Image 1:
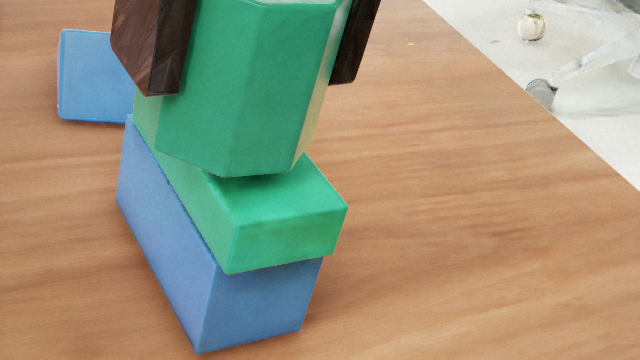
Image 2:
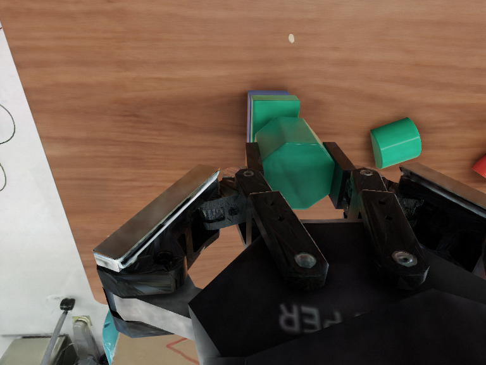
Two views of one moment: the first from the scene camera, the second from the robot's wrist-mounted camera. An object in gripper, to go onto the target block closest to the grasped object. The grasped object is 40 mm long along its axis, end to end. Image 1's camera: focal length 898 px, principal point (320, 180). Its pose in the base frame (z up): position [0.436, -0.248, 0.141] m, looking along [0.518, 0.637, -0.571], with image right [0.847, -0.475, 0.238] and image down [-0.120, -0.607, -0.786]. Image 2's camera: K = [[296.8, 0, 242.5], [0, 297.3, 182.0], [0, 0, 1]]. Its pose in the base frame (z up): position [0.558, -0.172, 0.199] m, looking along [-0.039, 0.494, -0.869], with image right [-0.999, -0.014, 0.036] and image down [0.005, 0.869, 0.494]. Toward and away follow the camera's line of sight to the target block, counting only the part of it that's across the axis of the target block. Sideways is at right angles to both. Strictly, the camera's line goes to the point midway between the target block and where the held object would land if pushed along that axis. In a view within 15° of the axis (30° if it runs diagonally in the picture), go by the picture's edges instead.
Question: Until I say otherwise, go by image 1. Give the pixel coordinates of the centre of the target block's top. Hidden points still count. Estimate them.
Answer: (238, 134)
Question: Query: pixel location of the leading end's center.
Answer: (223, 125)
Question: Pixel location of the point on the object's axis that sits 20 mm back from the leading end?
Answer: (241, 48)
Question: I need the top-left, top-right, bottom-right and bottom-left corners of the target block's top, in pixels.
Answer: (136, 70), (238, 64), (351, 206), (237, 225)
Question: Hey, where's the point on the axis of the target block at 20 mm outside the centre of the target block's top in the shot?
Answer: (254, 61)
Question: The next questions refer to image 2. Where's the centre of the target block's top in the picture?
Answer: (273, 148)
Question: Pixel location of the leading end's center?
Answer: (284, 147)
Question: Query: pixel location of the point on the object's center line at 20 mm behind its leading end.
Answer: (290, 161)
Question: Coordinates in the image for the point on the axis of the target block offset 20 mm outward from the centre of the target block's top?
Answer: (277, 161)
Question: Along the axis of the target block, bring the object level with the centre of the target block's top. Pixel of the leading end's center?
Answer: (283, 143)
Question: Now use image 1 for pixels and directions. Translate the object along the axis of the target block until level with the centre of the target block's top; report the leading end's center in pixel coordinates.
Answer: (219, 144)
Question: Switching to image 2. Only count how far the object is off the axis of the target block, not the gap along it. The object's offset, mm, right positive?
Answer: 6.8 mm
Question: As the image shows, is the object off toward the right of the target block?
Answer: Yes
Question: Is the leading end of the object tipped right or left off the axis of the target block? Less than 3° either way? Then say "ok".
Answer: ok
